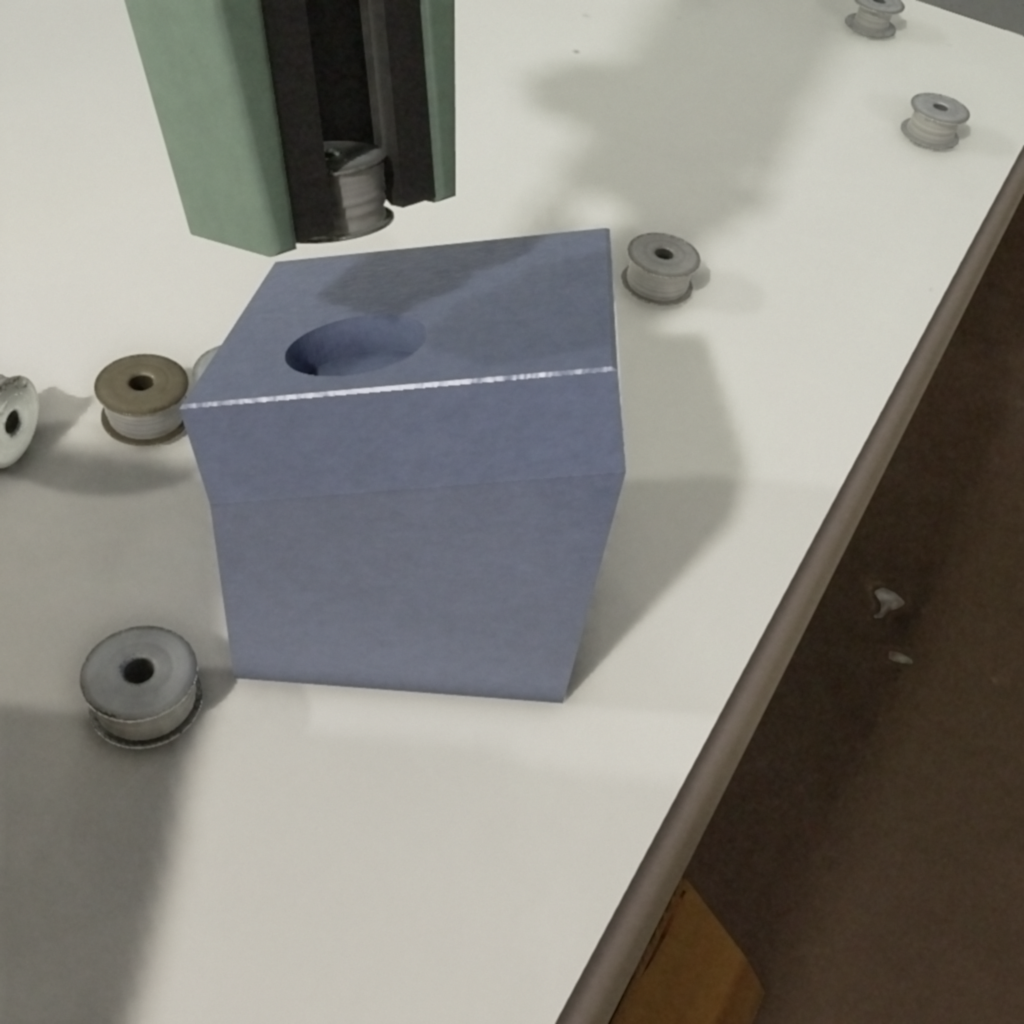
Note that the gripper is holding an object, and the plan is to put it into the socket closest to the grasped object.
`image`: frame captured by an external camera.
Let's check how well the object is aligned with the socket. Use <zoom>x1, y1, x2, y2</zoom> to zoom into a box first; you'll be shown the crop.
<zoom>180, 170, 480, 470</zoom>
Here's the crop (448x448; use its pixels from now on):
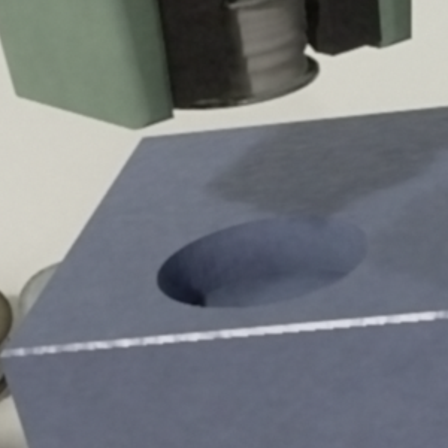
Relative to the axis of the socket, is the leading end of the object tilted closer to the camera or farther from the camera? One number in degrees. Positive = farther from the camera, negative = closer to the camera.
-1
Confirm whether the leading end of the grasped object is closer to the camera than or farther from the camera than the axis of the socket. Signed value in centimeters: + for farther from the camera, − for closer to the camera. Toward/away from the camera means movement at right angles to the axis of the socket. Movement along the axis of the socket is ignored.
0.18
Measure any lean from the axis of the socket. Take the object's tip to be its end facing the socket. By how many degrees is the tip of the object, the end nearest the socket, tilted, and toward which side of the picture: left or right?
4° to the left
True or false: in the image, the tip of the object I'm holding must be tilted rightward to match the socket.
True
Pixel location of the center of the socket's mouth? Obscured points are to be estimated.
(263, 259)
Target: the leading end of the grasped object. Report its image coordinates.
(222, 85)
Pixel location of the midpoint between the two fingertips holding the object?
(216, 40)
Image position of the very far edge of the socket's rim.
(254, 220)
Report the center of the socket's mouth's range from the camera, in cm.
19.8 cm
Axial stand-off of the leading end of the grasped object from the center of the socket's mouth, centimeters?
2.04 cm
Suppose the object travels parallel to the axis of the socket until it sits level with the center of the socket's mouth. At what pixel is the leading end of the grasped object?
(258, 254)
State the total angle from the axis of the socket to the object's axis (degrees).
4
